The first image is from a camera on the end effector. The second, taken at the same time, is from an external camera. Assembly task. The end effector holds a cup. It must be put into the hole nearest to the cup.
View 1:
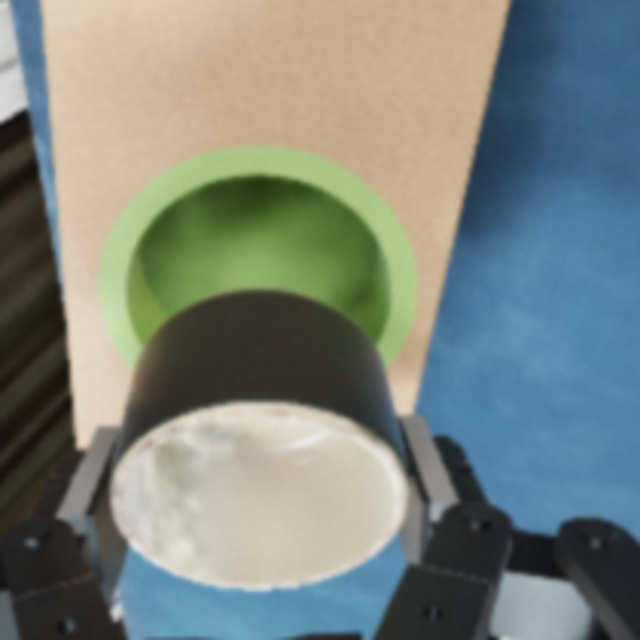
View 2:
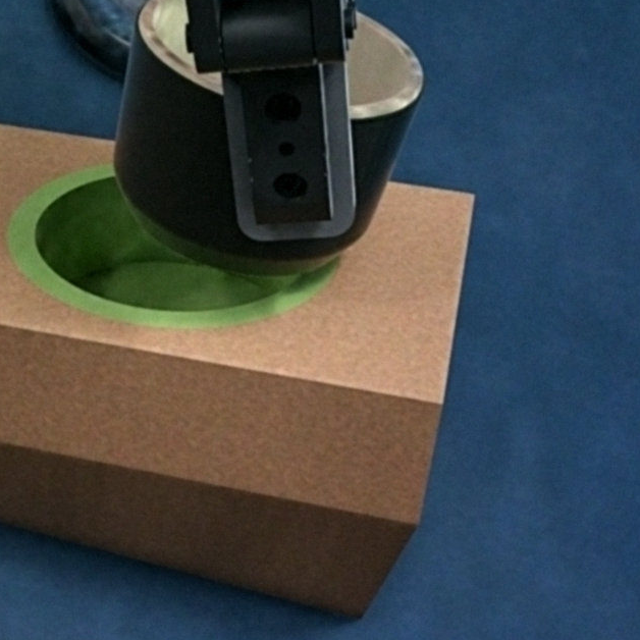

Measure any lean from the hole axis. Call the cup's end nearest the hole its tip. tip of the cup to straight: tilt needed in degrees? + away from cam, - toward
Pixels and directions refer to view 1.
+9°
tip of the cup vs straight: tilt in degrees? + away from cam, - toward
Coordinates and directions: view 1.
-9°
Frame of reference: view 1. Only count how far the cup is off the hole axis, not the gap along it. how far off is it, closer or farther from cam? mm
farther, 13.0 mm
